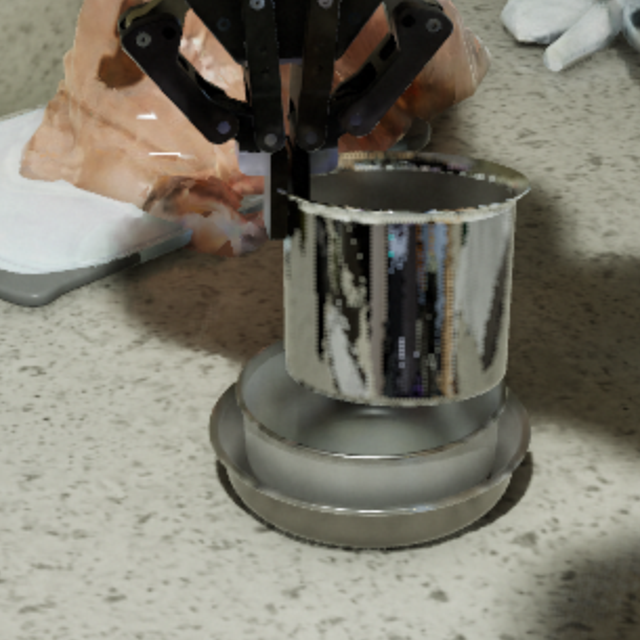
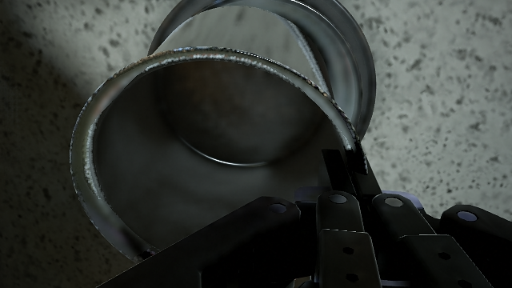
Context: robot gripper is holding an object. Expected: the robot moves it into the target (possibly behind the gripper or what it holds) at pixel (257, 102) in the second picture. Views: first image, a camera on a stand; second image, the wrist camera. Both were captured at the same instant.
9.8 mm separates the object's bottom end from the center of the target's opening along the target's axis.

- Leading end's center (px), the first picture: [395, 371]
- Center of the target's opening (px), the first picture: [371, 385]
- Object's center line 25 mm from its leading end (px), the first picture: [396, 312]
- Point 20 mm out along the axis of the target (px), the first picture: [371, 342]
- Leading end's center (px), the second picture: [240, 93]
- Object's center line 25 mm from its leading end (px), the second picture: [235, 116]
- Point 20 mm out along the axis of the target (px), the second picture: [256, 113]
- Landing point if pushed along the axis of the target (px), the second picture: [242, 89]
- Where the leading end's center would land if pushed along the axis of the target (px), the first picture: [395, 392]
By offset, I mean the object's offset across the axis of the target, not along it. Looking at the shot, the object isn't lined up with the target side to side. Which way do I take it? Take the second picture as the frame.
Right
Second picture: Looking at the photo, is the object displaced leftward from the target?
Yes
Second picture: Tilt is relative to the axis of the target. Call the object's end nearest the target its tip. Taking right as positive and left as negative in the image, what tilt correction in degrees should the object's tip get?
-3°
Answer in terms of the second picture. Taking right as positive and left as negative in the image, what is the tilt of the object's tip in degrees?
3°
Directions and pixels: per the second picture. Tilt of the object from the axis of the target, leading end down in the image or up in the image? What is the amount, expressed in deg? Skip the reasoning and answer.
10 deg up
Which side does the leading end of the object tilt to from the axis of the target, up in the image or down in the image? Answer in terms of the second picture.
Up
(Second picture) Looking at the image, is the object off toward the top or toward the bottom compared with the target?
It's off toward the top of the image.
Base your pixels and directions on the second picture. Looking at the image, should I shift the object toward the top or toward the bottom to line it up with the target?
Shift it toward the bottom of the image.
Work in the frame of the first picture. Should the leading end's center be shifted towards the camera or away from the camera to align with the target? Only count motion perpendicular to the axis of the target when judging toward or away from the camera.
Away
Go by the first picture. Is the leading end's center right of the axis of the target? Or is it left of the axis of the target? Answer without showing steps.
Right
